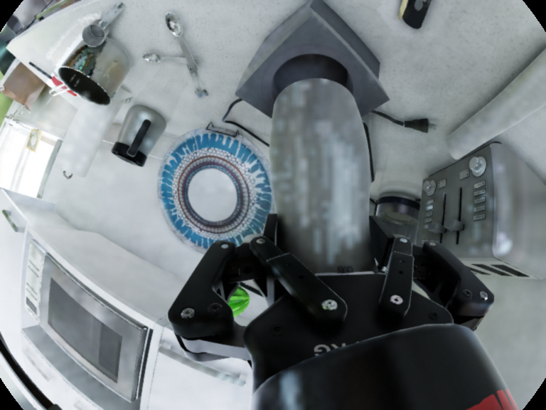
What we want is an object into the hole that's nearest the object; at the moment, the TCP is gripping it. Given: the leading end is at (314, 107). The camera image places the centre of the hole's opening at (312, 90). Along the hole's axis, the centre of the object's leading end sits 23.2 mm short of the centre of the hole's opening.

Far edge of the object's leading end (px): (317, 131)
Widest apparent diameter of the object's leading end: 79 px
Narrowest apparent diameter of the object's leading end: 54 px
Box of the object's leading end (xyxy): [275, 77, 354, 131]
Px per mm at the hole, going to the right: 1.0
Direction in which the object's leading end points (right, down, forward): [0.03, -0.94, 0.33]
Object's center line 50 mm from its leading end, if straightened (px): (318, 142)
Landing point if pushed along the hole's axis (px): (313, 95)

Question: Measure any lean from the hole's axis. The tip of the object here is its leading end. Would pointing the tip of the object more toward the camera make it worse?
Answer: Yes

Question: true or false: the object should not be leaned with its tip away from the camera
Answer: false

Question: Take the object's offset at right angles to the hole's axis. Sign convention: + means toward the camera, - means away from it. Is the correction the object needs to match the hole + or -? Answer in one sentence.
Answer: The correction is +.

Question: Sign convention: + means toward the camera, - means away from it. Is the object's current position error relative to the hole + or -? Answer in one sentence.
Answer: The error is -.
